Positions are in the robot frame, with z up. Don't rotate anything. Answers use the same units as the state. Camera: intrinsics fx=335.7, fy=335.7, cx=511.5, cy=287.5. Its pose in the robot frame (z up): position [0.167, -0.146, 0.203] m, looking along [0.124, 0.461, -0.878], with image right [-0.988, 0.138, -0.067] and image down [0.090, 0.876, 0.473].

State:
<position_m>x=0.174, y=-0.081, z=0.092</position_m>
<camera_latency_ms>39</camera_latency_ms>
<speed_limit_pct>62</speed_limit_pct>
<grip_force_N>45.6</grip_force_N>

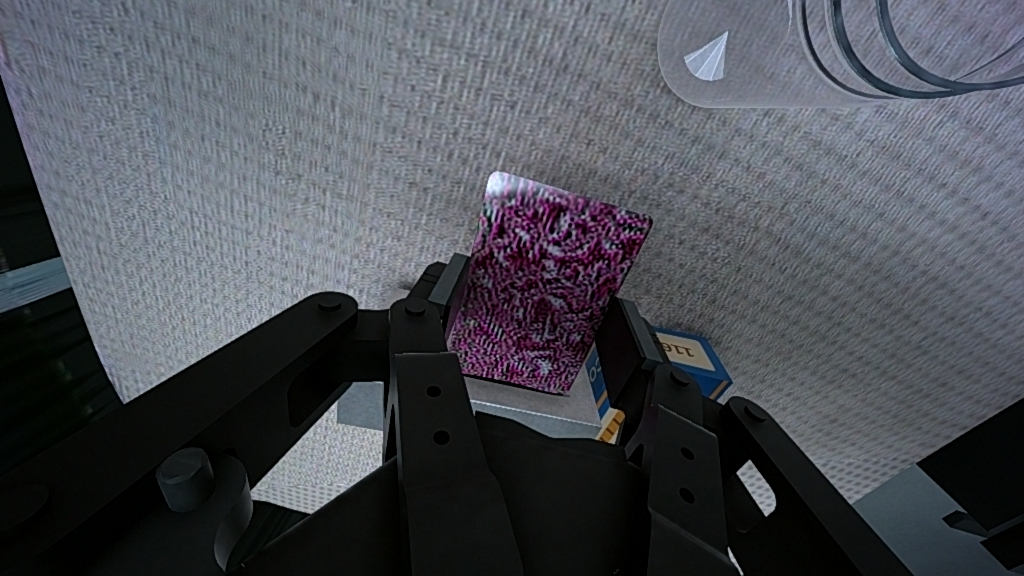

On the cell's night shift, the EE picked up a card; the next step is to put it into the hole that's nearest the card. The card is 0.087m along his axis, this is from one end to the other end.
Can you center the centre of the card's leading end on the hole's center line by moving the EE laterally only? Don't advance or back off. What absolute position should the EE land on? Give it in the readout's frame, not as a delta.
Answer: x=0.173, y=-0.081, z=0.084
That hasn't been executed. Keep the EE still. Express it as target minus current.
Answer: x=0.000, y=0.000, z=0.000
